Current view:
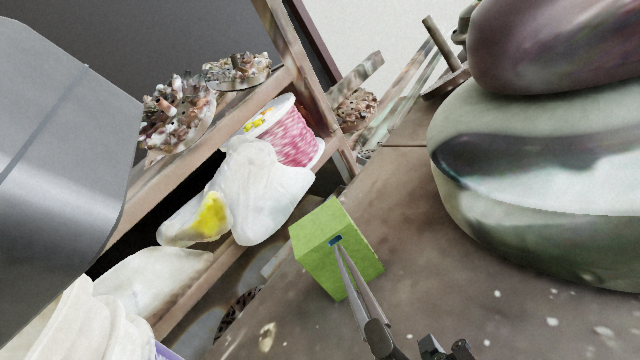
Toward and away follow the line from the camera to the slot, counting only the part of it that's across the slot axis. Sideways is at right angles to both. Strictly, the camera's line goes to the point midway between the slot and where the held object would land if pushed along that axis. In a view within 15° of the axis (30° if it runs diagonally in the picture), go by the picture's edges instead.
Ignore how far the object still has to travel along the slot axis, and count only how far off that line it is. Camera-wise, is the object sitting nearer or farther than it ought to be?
nearer
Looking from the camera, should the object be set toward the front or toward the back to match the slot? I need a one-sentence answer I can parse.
It should be set toward the back.
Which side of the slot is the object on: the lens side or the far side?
the lens side
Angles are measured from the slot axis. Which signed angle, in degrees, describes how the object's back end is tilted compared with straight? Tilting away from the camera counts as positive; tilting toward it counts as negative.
+4.5°
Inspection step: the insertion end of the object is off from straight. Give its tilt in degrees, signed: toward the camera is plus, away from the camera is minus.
4.5°
